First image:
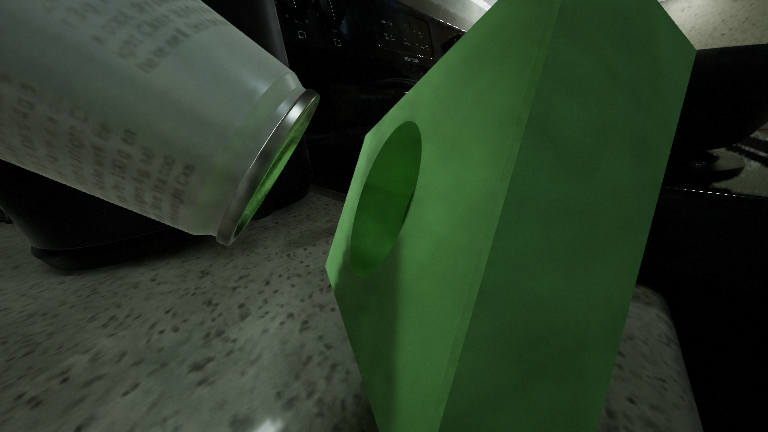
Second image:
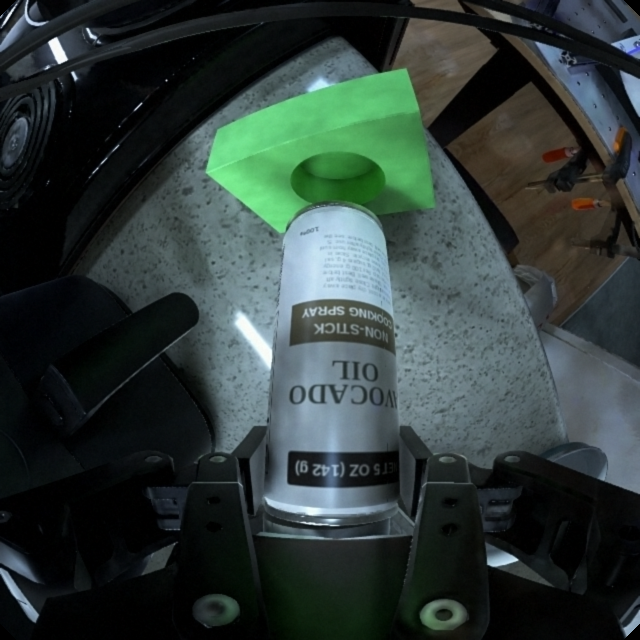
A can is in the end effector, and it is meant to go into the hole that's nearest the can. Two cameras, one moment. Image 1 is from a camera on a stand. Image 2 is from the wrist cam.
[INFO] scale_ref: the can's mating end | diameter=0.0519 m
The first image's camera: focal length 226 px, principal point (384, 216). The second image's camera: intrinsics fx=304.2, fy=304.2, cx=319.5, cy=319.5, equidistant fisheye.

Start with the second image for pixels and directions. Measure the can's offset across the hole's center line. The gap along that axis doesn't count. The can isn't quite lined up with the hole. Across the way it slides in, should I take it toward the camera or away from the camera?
toward

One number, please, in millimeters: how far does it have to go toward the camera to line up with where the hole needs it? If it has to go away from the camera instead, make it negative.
+2.5 mm

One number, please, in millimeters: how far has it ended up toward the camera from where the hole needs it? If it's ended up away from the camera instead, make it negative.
-2.5 mm

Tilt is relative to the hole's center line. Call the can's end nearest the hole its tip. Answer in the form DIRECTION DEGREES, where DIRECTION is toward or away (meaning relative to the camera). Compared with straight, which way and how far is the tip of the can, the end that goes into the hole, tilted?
away 13

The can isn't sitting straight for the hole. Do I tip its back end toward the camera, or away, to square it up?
Away

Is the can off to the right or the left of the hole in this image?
The left

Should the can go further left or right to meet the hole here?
right

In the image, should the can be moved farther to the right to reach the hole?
Yes
